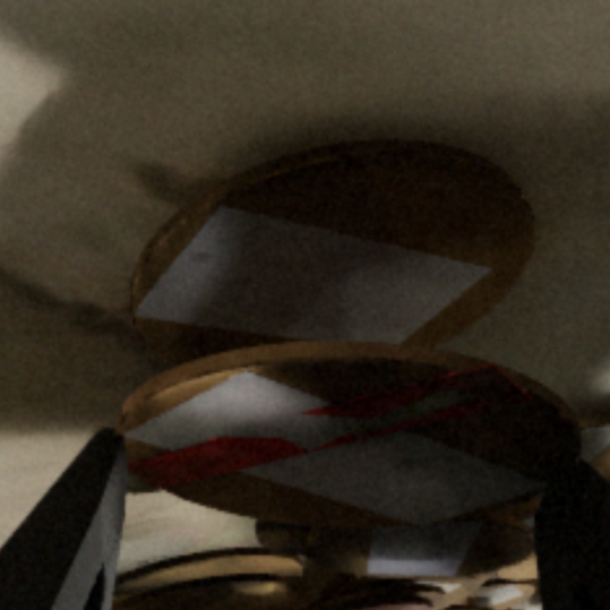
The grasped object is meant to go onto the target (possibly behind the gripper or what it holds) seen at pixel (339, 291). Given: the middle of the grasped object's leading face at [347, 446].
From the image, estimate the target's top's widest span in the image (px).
413 px

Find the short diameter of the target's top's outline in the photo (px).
219 px

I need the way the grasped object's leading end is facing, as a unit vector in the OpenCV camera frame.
[0.03, -0.82, 0.56]

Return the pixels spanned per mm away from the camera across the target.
3.8

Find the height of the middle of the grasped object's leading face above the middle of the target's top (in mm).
21 mm

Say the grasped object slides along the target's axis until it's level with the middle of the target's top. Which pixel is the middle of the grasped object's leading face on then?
[313, 300]

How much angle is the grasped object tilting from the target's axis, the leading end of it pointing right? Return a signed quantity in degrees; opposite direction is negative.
13
